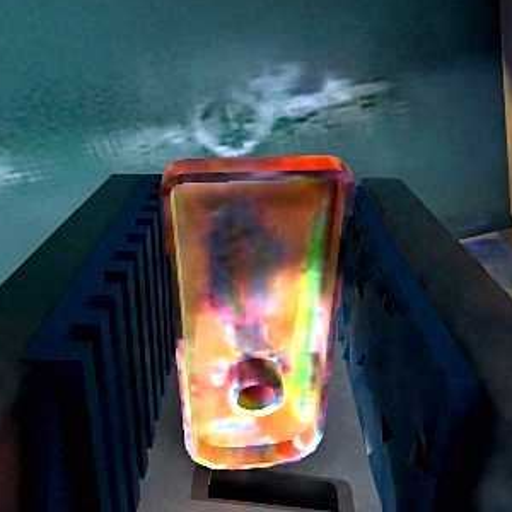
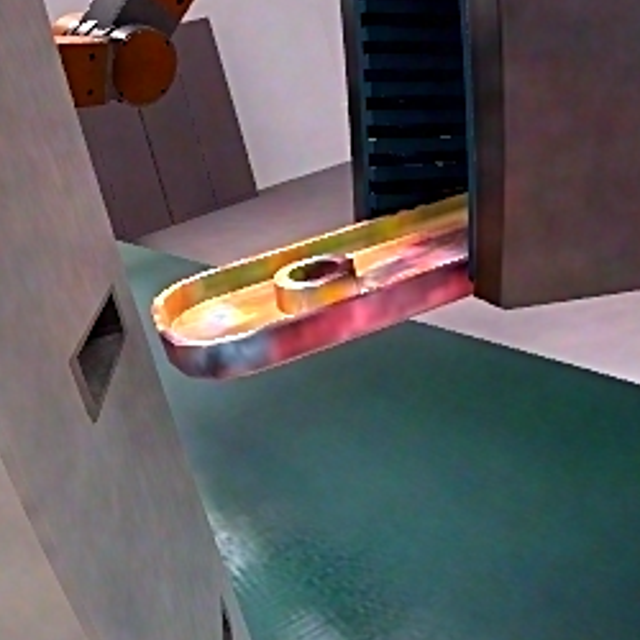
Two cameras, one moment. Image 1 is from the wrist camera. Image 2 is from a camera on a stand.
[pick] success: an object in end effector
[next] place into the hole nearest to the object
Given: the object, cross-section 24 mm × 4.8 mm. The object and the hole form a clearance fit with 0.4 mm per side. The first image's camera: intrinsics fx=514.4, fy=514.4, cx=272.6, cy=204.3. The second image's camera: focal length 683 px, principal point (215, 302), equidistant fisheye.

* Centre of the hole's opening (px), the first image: (274, 489)
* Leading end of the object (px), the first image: (253, 455)
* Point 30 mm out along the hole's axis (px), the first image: (312, 388)
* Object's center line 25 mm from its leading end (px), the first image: (255, 365)
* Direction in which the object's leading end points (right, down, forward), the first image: [-0.03, 0.84, 0.54]
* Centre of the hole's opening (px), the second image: (104, 342)
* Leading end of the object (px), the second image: (161, 340)
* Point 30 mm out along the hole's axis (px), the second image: (365, 270)
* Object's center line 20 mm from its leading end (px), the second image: (317, 288)
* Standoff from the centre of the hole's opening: 5 mm
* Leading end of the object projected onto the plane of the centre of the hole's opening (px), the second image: (117, 351)
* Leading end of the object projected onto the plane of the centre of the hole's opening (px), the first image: (248, 471)
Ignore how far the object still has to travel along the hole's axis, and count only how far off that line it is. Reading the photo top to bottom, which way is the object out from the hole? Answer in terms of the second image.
Toward the bottom
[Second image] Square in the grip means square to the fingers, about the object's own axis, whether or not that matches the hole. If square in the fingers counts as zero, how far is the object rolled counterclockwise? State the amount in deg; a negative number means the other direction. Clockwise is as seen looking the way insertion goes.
+5
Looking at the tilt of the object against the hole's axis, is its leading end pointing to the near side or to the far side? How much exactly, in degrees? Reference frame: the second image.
Near side, 10 degrees
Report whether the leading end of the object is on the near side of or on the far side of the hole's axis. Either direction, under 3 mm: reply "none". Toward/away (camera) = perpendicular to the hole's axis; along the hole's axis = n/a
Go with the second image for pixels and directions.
Far side
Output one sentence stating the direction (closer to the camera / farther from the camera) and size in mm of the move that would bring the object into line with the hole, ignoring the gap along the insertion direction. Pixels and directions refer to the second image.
Move it 6 mm closer to the camera.
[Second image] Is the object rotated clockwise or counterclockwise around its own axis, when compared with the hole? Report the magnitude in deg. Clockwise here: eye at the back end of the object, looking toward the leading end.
Counterclockwise, 6 degrees
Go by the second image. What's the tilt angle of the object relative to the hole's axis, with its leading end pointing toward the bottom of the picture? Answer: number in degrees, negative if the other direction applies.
+3
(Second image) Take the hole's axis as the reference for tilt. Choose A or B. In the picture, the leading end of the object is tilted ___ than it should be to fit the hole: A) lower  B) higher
A
